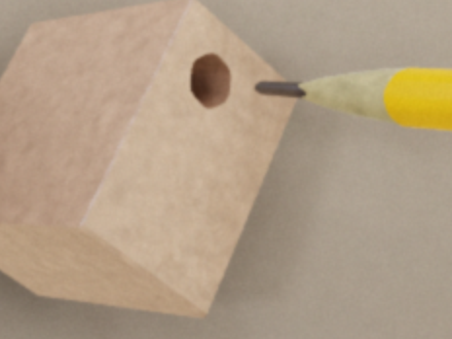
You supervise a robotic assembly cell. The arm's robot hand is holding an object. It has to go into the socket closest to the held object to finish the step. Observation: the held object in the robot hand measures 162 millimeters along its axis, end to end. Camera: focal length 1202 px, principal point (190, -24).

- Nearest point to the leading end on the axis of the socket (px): (250, 77)

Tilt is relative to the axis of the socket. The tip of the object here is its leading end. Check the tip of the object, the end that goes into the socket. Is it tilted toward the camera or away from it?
Toward the camera

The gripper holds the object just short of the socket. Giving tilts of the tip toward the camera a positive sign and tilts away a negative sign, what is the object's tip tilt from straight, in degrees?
+2°
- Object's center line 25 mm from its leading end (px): (398, 96)
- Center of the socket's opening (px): (210, 80)
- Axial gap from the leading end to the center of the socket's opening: 9 mm
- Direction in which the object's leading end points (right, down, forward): [-0.68, 0.02, 0.73]

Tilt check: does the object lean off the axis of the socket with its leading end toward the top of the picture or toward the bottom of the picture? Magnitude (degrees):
Up, 6°

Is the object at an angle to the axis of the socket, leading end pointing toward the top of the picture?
Yes
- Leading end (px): (256, 87)
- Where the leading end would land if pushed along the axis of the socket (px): (216, 90)

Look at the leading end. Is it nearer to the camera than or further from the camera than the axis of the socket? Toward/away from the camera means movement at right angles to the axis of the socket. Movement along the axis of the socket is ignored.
Further

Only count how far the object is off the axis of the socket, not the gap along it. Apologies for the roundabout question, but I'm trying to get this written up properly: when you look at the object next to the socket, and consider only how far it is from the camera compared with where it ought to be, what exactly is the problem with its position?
It's too far from the camera

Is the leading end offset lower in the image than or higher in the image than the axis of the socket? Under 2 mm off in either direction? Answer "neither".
neither
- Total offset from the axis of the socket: 2 mm
